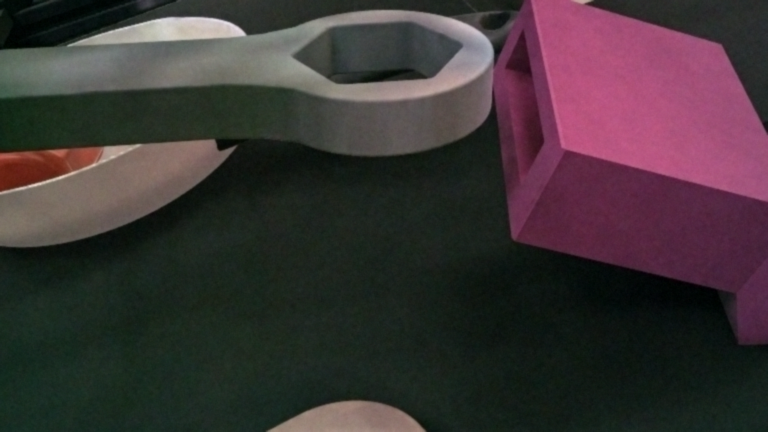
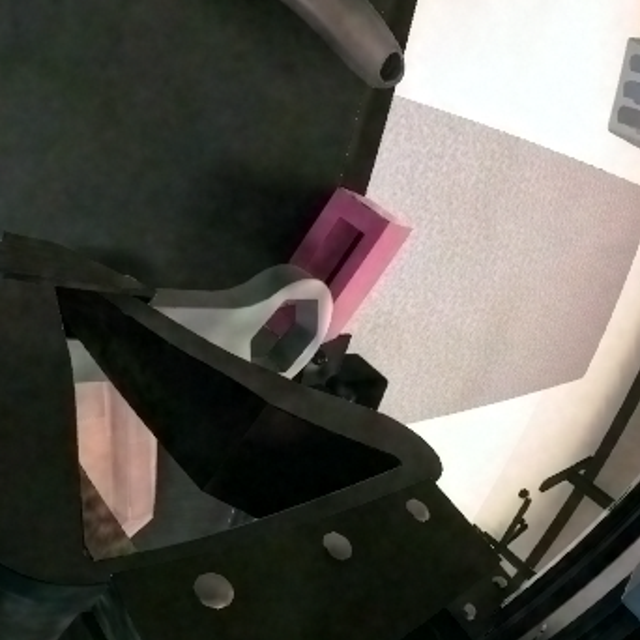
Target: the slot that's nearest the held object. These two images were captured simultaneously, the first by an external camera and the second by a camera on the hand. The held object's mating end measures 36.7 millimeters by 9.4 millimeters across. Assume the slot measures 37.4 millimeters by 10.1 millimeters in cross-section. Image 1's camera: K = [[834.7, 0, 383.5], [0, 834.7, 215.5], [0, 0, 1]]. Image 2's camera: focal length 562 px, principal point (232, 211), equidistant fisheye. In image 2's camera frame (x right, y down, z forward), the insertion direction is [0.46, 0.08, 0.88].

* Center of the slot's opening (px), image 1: (522, 101)
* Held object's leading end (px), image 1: (490, 69)
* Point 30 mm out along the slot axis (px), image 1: (367, 60)
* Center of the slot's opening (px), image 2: (319, 272)
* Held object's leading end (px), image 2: (314, 328)
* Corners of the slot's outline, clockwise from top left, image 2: (340, 216), (364, 234), (299, 327), (276, 308)
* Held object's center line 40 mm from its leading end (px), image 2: (218, 331)
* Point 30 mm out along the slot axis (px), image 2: (284, 275)
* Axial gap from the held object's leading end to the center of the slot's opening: 12 mm
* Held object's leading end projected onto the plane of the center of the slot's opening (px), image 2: (326, 324)
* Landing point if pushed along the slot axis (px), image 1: (556, 87)
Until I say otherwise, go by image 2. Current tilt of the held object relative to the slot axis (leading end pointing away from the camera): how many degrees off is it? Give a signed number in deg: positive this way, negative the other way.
-16
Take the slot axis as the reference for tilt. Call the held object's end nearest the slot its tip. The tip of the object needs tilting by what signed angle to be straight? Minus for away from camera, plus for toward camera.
-16°
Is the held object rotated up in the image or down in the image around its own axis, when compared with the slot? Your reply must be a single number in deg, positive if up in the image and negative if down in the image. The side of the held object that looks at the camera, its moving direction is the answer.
10
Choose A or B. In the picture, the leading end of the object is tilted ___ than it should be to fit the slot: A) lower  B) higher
A
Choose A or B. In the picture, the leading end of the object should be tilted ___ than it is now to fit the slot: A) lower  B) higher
B
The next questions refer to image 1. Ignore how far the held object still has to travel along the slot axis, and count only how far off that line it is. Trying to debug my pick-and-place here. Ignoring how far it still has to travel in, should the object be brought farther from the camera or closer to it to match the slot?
Farther
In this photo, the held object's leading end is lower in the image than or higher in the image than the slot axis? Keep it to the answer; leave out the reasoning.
Higher
